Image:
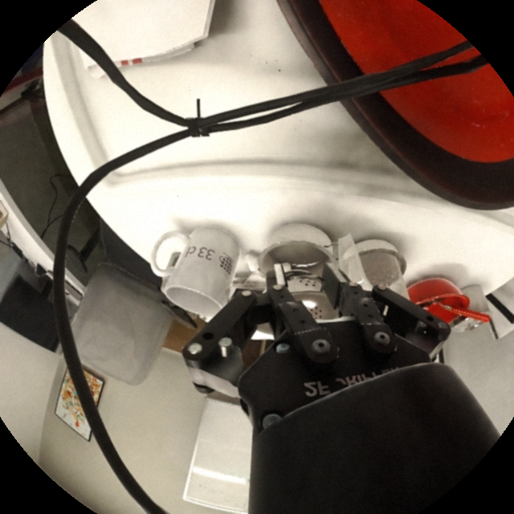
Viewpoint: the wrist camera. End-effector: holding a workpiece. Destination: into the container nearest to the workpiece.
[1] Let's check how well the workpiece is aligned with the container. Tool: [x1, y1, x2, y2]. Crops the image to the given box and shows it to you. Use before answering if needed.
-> [210, 170, 370, 330]
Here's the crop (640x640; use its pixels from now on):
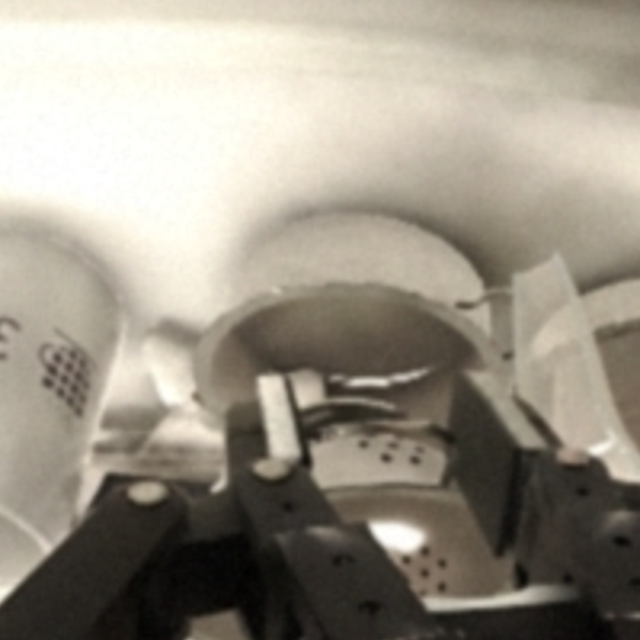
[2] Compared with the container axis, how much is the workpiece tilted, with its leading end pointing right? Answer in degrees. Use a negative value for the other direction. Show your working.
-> Leading end at (329, 461)
10 mm back along its center line: (333, 492)
If it were straight, that would be at (326, 493)
The difference has a component of 6.8 px right
At about 3.65 px/mm, that's 6.8 / 3.65 = 1.9 mm
Its tail end leans asin(1.9 / 10) = 11° that way, so its leading end points left
Final answer: -11
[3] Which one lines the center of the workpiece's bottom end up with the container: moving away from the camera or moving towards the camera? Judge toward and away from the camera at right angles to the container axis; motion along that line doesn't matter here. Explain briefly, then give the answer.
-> Leading end at (329, 461), container at (349, 393)
Gap along the axis ≈ 32.8 mm
Pushed straight in, it lands at (339, 368)
Its miss has a component of 23.9 px towards the camera
Scale that way ≈ 1.94 px/mm
Offset = 23.9 / 1.94 = 12.3 mm
Final answer: Away
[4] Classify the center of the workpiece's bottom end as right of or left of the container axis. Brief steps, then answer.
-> Leading end at (329, 461), container at (349, 393)
Gap along the axis ≈ 32.8 mm
Pushed straight in, it lands at (339, 368)
Its miss has a component of 12.3 px left
Scale that way ≈ 3.23 px/mm
Offset = 12.3 / 3.23 = 3.8 mm
Final answer: Left
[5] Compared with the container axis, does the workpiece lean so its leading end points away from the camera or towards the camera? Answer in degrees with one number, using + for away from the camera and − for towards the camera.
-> 3
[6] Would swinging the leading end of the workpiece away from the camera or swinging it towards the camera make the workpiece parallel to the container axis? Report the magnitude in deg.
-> 3° towards
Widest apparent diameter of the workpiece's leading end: 200 px
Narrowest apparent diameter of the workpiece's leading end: 112 px
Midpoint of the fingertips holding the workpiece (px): (368, 417)
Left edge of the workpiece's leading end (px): (229, 467)
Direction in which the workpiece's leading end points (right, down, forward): [0.00, -0.74, 0.67]
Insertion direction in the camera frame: [0.19, -0.78, 0.60]
